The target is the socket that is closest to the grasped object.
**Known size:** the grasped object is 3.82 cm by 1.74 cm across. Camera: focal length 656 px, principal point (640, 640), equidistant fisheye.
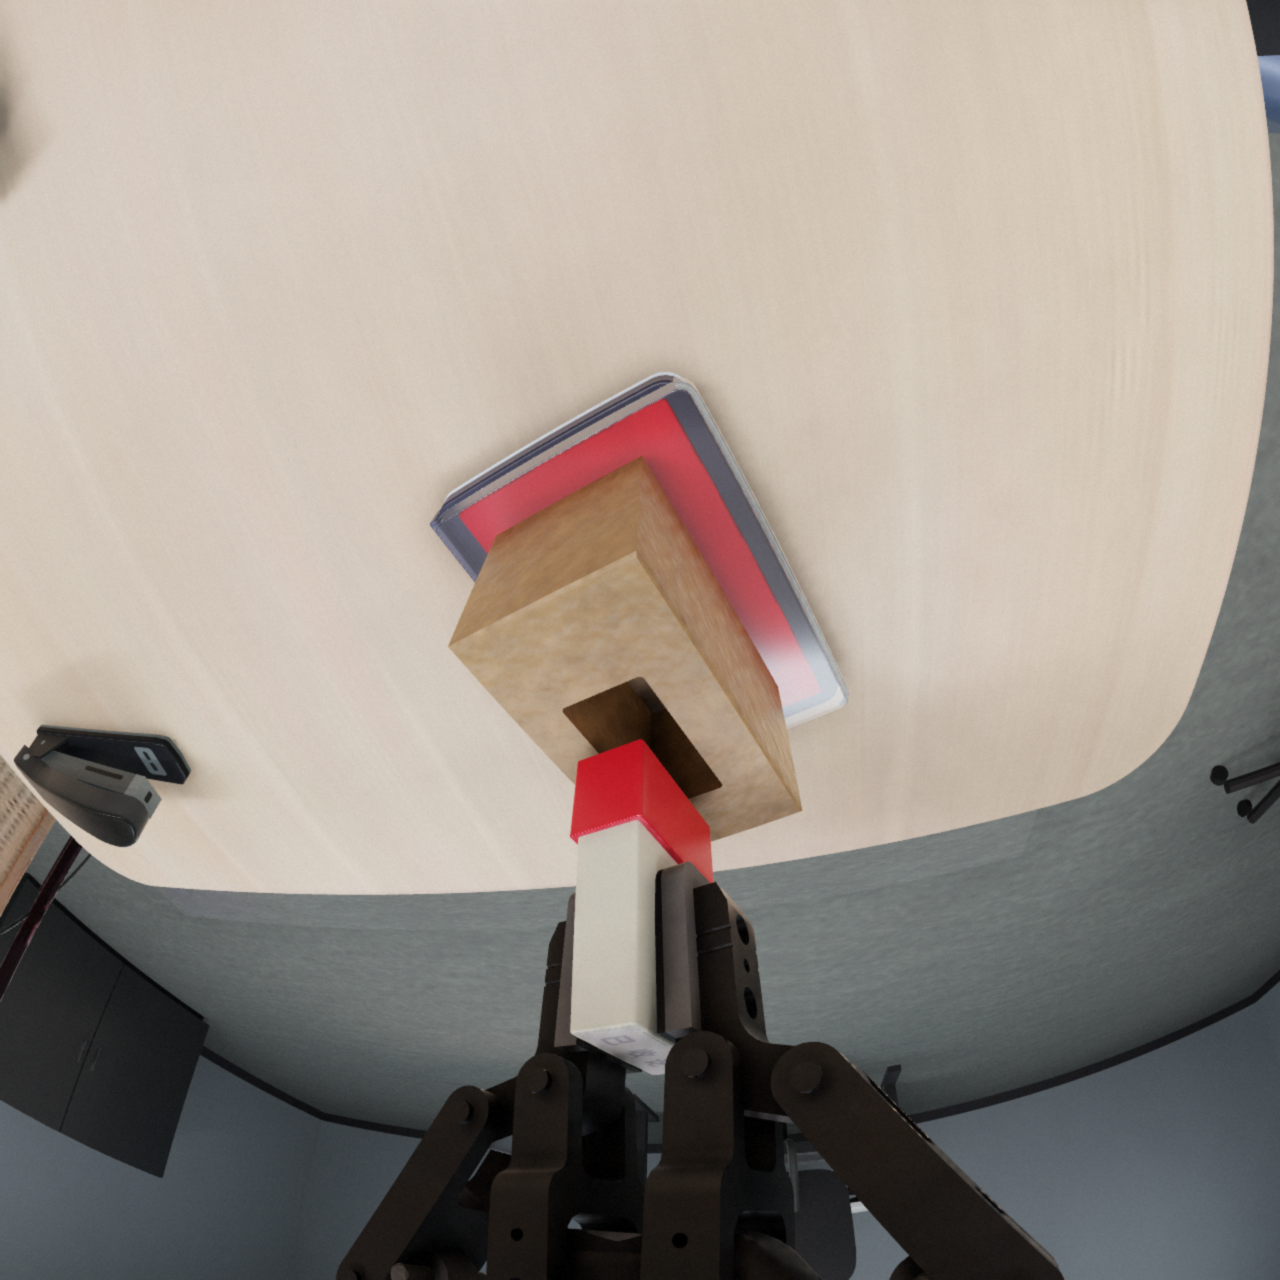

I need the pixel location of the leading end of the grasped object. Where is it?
(647, 796)

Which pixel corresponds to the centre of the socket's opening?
(646, 750)

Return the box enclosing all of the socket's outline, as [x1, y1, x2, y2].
[560, 675, 723, 811]

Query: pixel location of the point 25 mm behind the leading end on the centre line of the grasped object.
(646, 882)

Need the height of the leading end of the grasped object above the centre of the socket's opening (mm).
5.8

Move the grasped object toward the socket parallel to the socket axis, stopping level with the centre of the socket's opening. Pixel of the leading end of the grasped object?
(647, 779)

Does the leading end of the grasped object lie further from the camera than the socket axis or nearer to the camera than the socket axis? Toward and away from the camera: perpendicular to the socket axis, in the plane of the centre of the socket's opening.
further

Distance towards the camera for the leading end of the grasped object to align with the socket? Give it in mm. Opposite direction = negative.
10.4

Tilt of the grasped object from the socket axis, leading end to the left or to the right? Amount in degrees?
1 deg left

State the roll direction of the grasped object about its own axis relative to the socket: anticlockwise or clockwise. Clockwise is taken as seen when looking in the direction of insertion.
clockwise

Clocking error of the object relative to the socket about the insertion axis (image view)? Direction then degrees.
CW 2 deg

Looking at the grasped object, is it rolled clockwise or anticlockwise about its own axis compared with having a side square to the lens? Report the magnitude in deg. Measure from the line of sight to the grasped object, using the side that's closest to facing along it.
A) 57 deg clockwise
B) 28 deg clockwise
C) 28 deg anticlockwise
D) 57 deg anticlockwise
C

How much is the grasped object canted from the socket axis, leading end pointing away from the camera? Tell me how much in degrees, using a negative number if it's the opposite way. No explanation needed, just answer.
0

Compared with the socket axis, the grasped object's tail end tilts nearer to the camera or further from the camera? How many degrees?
0 deg
